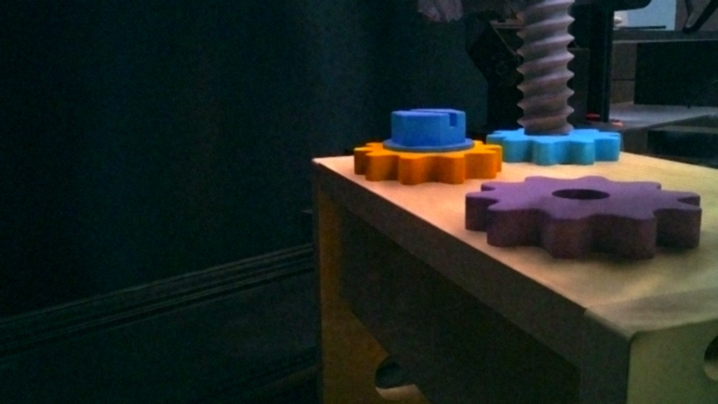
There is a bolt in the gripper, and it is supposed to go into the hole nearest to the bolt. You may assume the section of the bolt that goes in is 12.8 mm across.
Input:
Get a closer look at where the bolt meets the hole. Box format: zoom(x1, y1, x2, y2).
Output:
zoom(350, 0, 660, 310)
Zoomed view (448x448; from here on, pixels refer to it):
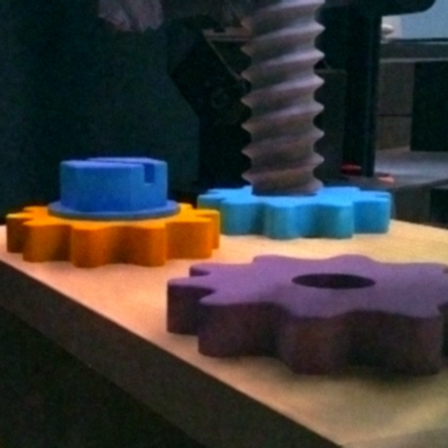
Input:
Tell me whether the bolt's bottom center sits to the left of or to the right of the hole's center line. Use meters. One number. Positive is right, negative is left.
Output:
-0.0078
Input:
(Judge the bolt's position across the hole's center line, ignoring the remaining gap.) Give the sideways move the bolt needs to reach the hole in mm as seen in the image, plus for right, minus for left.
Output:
+7.8 mm
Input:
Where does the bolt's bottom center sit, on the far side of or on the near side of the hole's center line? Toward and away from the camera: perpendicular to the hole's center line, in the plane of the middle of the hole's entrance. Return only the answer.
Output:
Near side
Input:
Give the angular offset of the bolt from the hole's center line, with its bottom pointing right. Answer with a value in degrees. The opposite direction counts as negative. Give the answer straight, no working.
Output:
2
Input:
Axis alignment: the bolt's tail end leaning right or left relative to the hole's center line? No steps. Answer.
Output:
Left
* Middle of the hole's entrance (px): (333, 280)
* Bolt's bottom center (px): (286, 194)
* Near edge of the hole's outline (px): (333, 288)
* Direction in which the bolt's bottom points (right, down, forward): [0.05, 0.98, 0.18]
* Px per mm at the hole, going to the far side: 1.2
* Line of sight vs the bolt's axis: 84°
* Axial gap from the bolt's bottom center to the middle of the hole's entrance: 0.0148 m
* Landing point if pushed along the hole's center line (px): (283, 285)
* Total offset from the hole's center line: 0.0094 m
